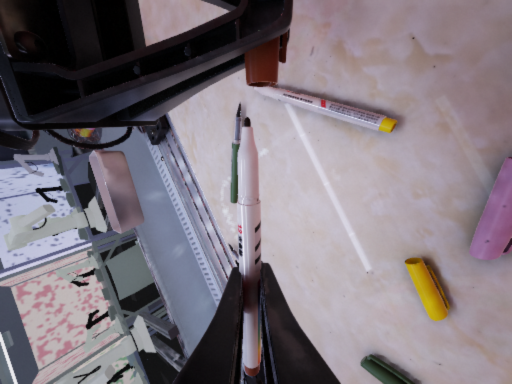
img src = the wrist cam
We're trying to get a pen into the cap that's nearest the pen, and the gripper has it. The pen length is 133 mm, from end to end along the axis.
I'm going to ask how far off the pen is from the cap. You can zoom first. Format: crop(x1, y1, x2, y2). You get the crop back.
crop(120, 40, 290, 210)
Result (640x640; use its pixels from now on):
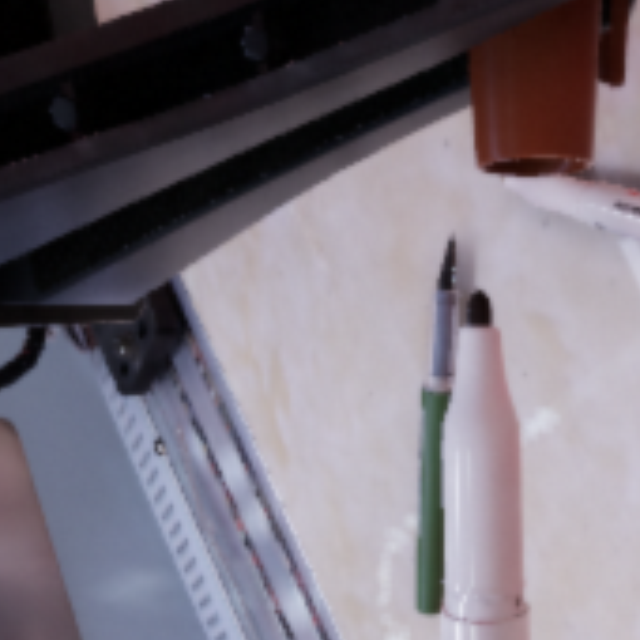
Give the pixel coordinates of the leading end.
(479, 290)
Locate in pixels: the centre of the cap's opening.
(534, 167)
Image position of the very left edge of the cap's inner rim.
(483, 168)
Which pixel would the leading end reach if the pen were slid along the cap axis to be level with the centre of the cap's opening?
(475, 171)
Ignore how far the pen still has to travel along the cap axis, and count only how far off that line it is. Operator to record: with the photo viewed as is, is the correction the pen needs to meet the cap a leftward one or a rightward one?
Rightward
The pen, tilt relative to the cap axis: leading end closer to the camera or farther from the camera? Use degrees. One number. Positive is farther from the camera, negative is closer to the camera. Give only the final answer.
2
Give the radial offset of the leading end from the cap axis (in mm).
5.7
